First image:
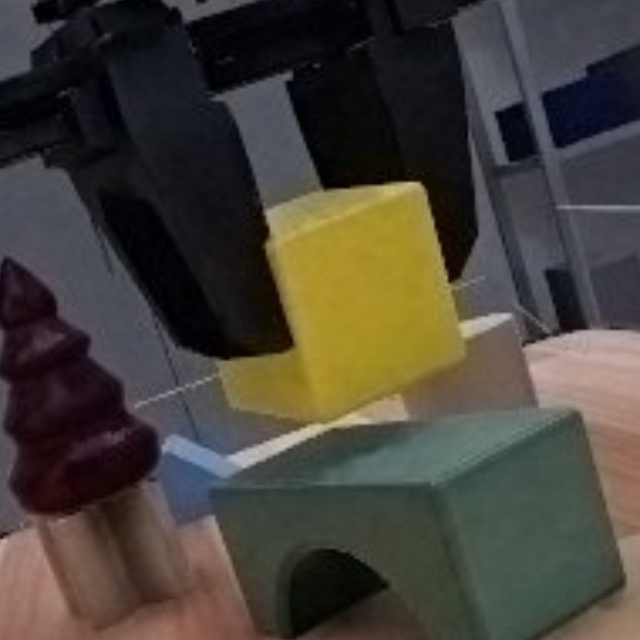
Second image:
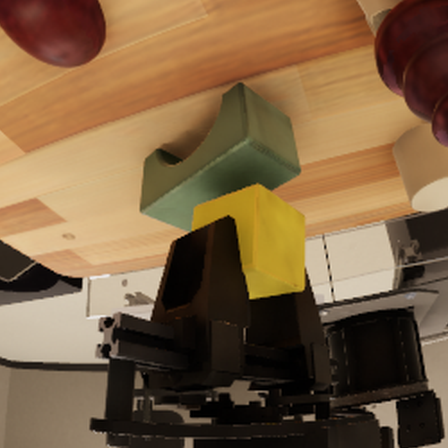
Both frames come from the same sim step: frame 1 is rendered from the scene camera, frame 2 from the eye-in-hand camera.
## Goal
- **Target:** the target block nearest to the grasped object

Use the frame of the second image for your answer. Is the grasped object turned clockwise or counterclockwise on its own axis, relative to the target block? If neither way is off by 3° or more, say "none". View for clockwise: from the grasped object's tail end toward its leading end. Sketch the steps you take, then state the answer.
Across its leading end, its midline runs from x=220, y=219 to x=284, y=199
Matched to the target block, that would run from x=222, y=220 to x=282, y=197
So it's rolled about 5° clockwise
=> Clockwise
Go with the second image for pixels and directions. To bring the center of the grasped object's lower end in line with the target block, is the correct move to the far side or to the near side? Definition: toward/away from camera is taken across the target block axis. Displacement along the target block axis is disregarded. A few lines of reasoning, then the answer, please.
The second image: leading end at x=250, y=210, target block at x=215, y=196
The first image: leading end at x=346, y=386, target block at x=373, y=447
Let g be the gap along the axis, d the offset away from the second image's camera, and s the offset to the right in the second image
s ≈ 12.6 mm
In the second image it looks 5.5 mm out along the axis: 0.84 g + 0.54 d - 0.03 s = 5.5
In the first image it looks -1.1 mm across the axis (right is positive): 0.99 d + 0.14 s = -1.1
Solving: g = 8.9 mm, d = -2.9 mm
=> Far side
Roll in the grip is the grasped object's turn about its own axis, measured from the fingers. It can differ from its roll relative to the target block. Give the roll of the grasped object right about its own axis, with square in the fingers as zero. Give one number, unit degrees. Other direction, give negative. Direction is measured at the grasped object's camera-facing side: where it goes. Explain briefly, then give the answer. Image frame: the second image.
Across its leading end, its midline runs from x=220, y=219 to x=284, y=199
Square in the fingers, that would run from x=221, y=220 to x=283, y=198
So it's rolled about 2° right
=> 2
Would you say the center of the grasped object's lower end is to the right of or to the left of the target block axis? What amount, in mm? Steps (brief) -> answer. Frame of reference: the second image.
Leading end at x=250, y=210, target block at x=215, y=196
Gap along the axis ≈ 8.8 mm
Pushed straight on, it lands at x=248, y=189
Its miss has a component of 33.7 px right
Scale that way ≈ 2.67 px/mm
Offset = 33.7 / 2.67 = 12.6 mm
=> Right, 12.6 mm
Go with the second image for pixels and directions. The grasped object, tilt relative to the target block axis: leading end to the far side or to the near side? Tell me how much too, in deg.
Near side, 4°
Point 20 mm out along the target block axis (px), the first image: x=333, y=325
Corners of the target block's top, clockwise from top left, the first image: x=200, y=486, x=332, y=424, x=582, y=401, x=429, y=479
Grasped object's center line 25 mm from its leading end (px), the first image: x=305, y=236
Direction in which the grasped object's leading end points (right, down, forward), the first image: [0.28, 0.89, 0.37]
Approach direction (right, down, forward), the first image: [0.33, 0.91, 0.24]
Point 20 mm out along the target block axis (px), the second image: x=217, y=243
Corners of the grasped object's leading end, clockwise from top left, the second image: x=193, y=204, x=258, y=181, x=306, y=215, x=244, y=232
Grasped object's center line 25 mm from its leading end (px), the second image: x=247, y=276
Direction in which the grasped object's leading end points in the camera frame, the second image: [0.09, -0.86, 0.50]
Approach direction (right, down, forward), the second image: [-0.02, -0.82, 0.57]
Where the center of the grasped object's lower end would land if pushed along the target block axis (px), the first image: x=362, y=436
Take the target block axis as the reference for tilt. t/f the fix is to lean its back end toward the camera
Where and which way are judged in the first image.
false
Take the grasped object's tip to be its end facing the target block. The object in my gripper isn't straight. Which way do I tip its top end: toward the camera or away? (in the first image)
Away from the camera.
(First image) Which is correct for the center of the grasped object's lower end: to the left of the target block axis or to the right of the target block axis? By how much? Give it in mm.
Left, 1.0 mm
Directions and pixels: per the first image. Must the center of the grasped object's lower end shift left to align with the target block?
No
